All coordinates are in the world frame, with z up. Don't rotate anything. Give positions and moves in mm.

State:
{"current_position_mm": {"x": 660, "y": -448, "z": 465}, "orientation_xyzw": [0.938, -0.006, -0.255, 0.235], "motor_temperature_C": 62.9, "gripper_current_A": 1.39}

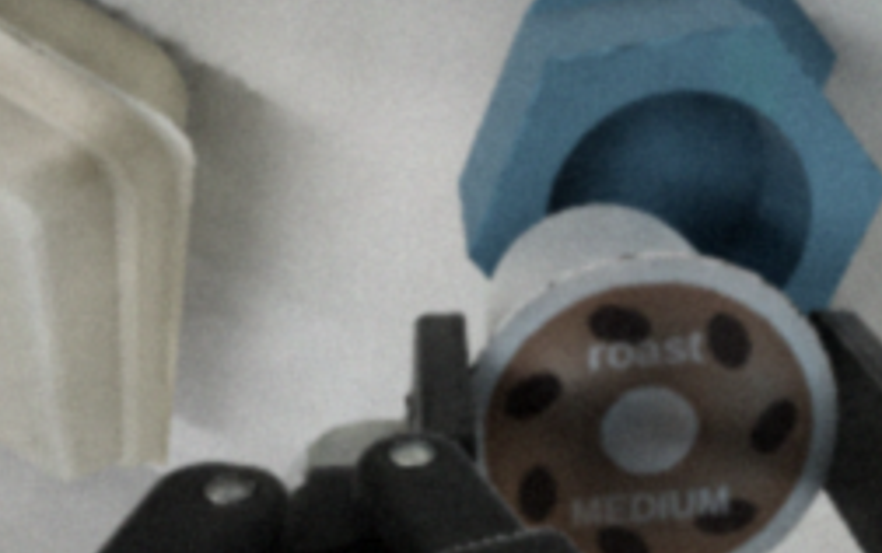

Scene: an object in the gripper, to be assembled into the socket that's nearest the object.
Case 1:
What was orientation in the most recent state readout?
[0.938, -0.006, -0.255, 0.235]
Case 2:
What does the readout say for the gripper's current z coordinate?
465 mm
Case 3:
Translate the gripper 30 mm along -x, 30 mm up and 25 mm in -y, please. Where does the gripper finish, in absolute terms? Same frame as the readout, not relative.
{"x": 630, "y": -473, "z": 495}
